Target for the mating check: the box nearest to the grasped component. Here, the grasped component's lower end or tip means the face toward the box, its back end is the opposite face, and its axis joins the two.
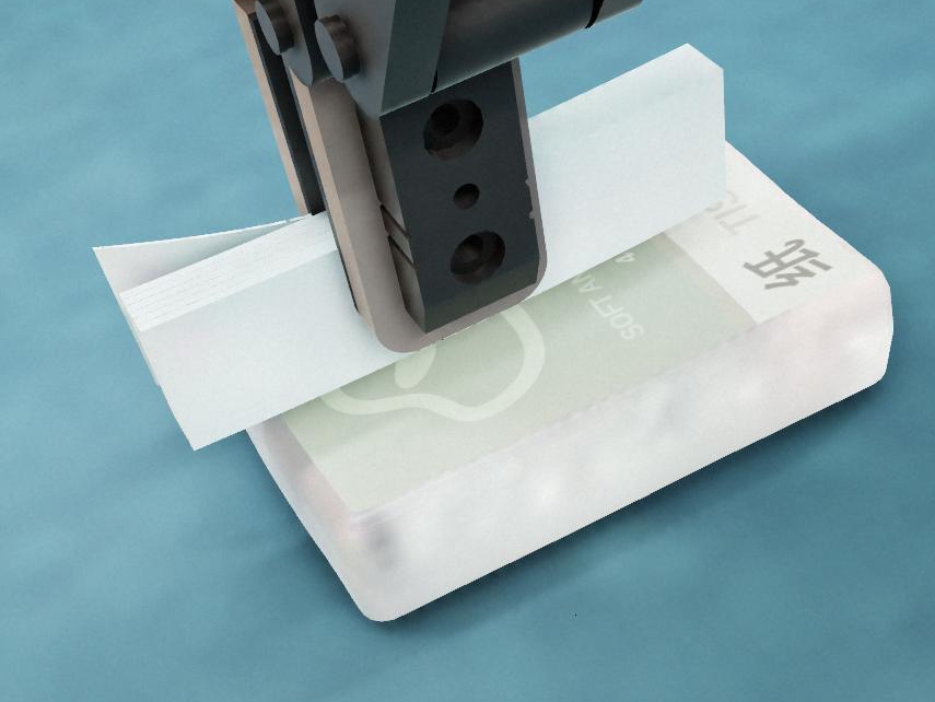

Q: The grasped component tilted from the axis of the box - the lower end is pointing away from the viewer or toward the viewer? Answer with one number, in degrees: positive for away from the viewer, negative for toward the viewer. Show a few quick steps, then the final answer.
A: If it were straight, the grasped component would be seen about 53° from end-on
It's seen about 51° from end-on
Its back end leans 53 - 51 = 2° toward the viewer, so its lower end points away from the viewer
=> 2
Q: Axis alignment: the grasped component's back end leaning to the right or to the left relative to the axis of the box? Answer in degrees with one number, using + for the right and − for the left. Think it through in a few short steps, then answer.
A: Lower end at (453,297)
10 mm back along its center line: (439,234)
If it were straight, that would be at (440,232)
The difference has a component of 0.8 px to the left
At about 8.36 px/mm, that's 0.8 / 8.36 = 0.1 mm
Its back end leans asin(0.1 / 10) = 1° that way, so its lower end points to the right
=> -1
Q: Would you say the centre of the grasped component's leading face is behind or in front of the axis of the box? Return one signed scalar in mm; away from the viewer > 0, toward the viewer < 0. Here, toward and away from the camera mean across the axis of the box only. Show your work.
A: Lower end at (453,297), box at (527,278)
Gap along the axis ≈ 3.4 mm
Pushed straight on, it lands at (458,318)
Its miss has a component of 27.0 px toward the viewer
Scale that way ≈ 4.84 px/mm
Offset = 27.0 / 4.84 = 5.6 mm
=> -5.6
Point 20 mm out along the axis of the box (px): (506,144)
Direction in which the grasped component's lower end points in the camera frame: [0.15, 0.66, 0.74]
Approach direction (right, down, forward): [0.15, 0.68, 0.72]
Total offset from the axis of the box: 11.1 mm
